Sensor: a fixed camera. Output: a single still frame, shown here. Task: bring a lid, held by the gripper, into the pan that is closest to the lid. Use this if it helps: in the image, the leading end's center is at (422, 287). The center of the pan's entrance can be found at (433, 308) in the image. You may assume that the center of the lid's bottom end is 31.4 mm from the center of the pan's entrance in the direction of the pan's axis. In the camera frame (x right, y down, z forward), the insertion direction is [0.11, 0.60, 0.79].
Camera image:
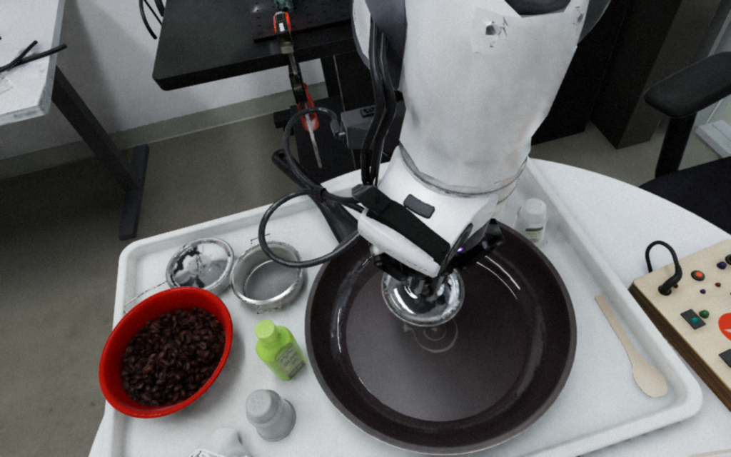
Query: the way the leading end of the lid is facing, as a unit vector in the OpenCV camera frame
[-0.01, 0.57, 0.82]
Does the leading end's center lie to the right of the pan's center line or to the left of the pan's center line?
Left
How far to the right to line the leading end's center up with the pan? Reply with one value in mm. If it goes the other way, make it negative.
12.6
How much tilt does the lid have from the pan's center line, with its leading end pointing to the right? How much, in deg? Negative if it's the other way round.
-7.3
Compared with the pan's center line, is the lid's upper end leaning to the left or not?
No
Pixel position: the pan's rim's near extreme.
(435, 447)
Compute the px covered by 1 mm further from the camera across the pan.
0.8
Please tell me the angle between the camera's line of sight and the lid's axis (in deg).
28.4°
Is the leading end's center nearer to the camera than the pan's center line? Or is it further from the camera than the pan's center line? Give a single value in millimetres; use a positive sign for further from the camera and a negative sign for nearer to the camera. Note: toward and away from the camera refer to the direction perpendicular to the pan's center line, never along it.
9.2
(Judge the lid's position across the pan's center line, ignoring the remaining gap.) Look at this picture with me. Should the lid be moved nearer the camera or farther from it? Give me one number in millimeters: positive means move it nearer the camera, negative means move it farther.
+9.2 mm
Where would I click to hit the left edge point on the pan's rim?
(309, 305)
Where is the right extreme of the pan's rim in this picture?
(568, 310)
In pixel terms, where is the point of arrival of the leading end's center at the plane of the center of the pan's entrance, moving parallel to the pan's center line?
(423, 301)
